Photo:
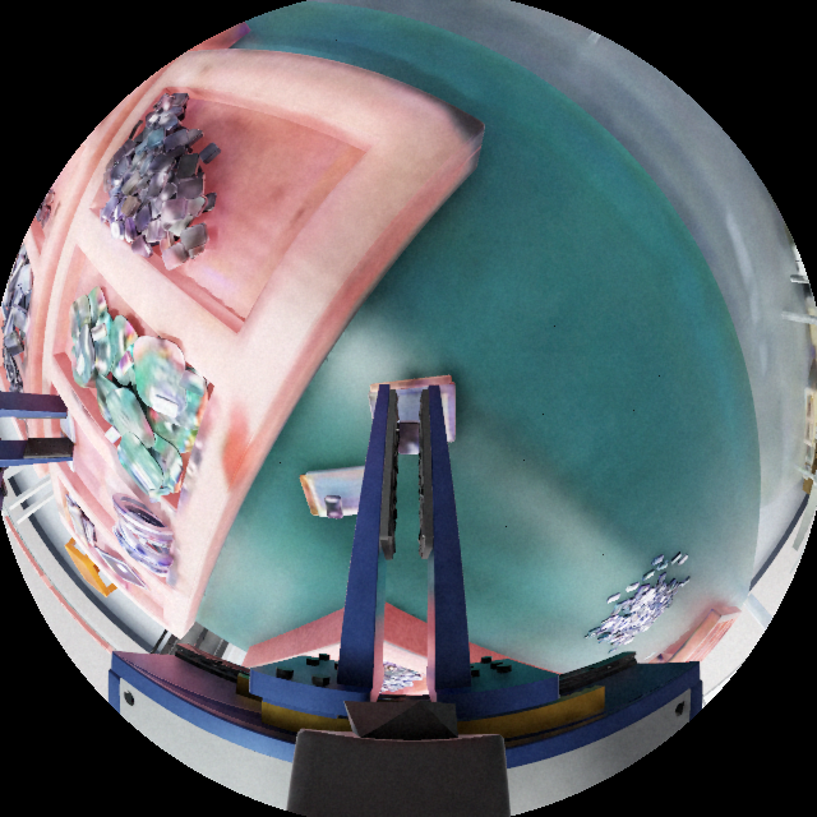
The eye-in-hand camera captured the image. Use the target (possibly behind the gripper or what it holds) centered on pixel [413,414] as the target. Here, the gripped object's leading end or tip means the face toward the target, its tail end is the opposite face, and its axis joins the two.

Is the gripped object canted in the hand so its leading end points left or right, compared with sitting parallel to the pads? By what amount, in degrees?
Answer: Hard to tell from this view: probably between 33 deg left and 9 deg right. I'd look again from closer, or from another side.

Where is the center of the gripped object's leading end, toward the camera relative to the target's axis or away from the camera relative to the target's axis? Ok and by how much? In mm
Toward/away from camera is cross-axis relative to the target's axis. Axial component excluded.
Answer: away, 4.5 mm

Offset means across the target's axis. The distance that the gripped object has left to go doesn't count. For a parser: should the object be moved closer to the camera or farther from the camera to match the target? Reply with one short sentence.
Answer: It should be moved closer to the camera.

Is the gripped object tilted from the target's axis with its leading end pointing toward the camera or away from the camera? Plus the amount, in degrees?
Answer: Unclear from this view: probably between 26 deg toward and 7 deg away. I'd look again from closer, or from another side.

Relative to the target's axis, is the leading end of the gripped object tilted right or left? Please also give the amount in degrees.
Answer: Can't tell exactly from this view: somewhere between 15 deg left and 18 deg right. I'd look again from closer, or from another side.
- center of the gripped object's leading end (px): x=409, y=436
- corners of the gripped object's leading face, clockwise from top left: x=398, y=420, x=420, y=420, x=419, y=451, x=398, y=451
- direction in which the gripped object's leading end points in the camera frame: [0.01, -0.29, 0.96]
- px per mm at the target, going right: 2.3
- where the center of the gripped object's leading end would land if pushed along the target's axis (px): x=409, y=423
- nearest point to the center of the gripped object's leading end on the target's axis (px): x=413, y=425
